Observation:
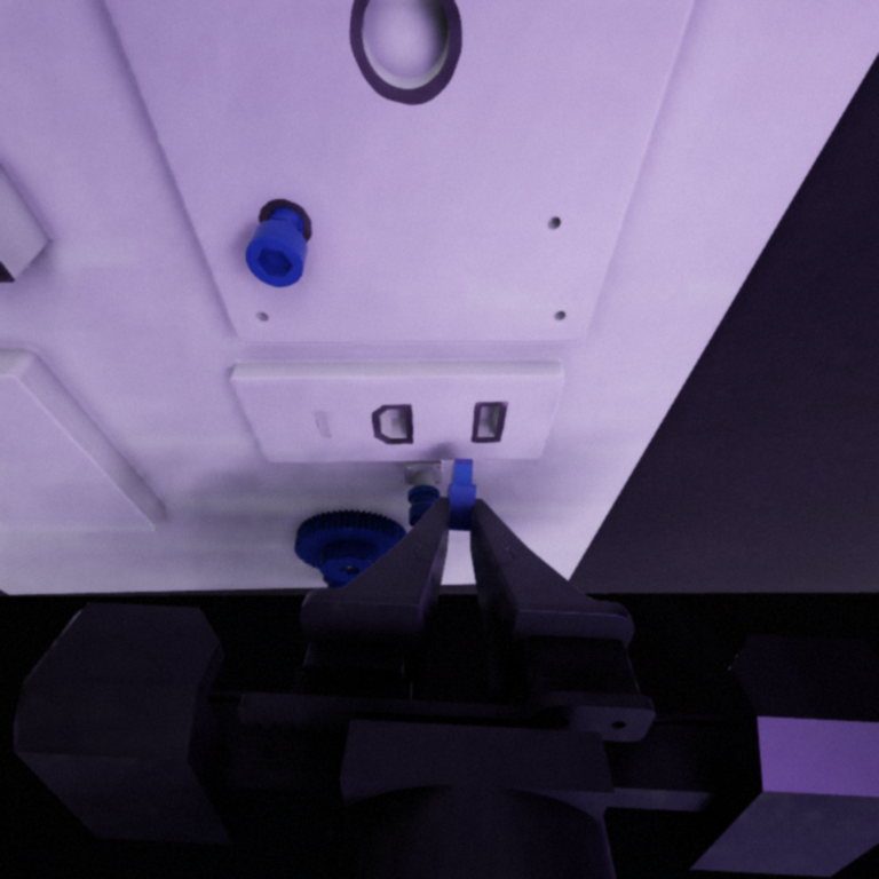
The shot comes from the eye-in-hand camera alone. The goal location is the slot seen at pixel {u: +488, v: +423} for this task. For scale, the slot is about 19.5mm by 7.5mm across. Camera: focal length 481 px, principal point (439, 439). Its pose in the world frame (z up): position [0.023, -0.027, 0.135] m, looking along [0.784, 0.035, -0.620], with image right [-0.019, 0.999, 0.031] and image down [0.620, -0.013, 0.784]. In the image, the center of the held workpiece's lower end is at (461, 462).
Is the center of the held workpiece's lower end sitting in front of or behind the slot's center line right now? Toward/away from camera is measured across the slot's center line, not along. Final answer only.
behind

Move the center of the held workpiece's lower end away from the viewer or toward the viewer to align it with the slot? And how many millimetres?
9.2 mm toward

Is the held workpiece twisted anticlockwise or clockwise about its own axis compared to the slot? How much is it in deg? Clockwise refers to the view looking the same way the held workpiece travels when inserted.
1.7° clockwise

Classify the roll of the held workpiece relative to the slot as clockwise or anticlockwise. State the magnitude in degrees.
1.7° clockwise

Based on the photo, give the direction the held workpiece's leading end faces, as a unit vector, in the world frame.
[-0.43, 0.07, -0.90]

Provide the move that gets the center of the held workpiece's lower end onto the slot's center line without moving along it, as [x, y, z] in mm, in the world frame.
[-10.7, 10.6, 0.0]

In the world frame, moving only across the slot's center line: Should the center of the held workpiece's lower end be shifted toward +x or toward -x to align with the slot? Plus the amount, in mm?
10.7 mm -x

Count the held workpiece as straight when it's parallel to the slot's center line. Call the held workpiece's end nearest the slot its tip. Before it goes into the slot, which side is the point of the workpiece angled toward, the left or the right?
It's angled toward the right.

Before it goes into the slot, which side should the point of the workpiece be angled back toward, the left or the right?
It should be angled back toward the left.

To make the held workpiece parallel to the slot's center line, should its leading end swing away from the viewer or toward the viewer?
away

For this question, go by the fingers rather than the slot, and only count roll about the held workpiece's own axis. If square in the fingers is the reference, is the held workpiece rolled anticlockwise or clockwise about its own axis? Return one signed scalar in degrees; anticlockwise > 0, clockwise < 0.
-2.6

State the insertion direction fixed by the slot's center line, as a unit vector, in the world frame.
[0.00, 0.00, -1.00]

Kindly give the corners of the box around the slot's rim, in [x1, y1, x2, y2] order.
[477, 406, 501, 439]

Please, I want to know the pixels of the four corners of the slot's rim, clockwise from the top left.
(481, 406), (501, 406), (495, 438), (477, 439)

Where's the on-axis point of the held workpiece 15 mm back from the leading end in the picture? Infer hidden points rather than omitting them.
(460, 501)

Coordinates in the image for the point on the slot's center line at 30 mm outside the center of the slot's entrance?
(496, 488)

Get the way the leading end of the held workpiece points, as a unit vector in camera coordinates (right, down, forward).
[0.05, -0.97, 0.22]

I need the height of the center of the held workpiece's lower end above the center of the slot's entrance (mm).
11.1

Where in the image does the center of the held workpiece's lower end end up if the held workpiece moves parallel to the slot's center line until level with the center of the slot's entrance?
(460, 440)

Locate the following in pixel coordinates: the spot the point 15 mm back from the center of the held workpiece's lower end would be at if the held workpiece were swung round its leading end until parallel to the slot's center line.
(464, 495)

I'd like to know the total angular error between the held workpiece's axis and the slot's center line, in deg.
26.1
